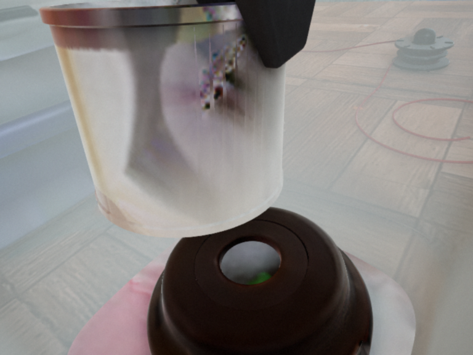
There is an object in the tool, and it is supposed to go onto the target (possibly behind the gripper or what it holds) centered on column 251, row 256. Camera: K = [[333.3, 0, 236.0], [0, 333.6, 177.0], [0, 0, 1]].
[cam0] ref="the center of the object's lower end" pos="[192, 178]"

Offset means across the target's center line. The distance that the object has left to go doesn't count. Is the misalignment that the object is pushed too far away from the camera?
Yes

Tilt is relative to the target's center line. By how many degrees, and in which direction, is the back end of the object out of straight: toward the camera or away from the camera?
5°, away from the camera

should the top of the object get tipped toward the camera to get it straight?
yes

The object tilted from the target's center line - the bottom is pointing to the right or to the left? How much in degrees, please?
5° left

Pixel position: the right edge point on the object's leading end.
[280, 169]

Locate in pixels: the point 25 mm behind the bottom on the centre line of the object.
[184, 109]

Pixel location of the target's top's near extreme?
[266, 316]

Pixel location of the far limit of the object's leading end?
[189, 142]

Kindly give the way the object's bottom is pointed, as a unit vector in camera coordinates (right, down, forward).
[0.03, 0.87, 0.50]

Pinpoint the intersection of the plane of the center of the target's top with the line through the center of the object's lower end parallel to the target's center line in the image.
[204, 231]
